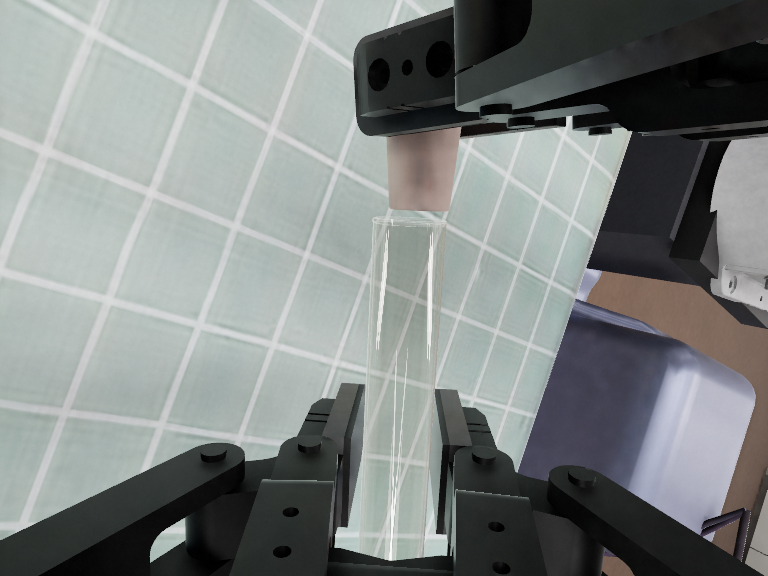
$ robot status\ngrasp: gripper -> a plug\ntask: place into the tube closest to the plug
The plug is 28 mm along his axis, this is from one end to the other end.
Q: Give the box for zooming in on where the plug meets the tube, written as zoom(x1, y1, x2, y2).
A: zoom(340, 110, 480, 250)
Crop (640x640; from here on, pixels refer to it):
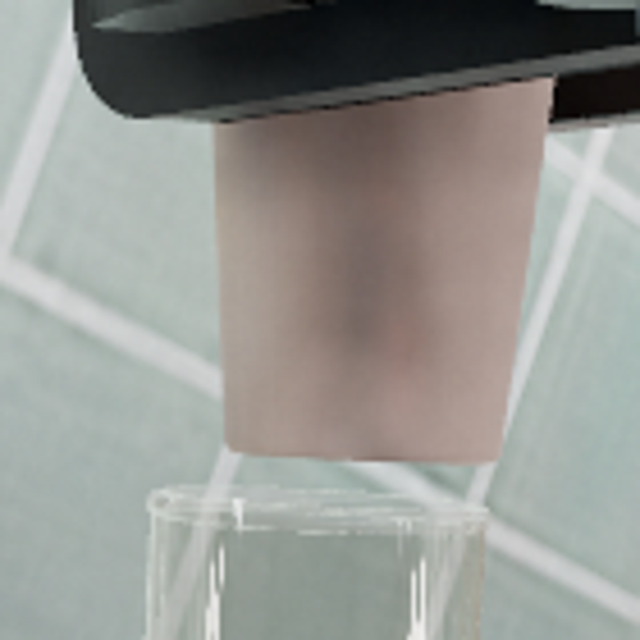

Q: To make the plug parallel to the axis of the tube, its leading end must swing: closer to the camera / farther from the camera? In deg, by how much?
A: farther, 1°

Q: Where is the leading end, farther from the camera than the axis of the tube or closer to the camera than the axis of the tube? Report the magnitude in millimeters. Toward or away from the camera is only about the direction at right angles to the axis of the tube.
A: Can't tell exactly from this view: somewhere between 16.0 mm closer and 4.0 mm farther. I'd look again from closer, or from another side.

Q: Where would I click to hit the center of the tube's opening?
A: (319, 499)

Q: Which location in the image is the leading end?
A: (361, 458)

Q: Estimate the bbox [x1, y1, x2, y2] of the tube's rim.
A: [171, 489, 467, 511]

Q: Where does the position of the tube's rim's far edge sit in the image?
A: (320, 492)

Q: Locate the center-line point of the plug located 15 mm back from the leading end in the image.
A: (375, 181)

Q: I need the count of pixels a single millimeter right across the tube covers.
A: 17.7

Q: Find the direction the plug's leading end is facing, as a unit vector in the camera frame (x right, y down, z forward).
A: [-0.04, 0.99, 0.17]

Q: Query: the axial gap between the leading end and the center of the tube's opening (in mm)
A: 2.5 mm

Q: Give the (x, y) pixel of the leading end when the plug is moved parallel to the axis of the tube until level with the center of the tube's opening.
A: (358, 503)

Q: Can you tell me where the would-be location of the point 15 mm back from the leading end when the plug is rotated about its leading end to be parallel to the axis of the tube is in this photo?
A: (378, 181)
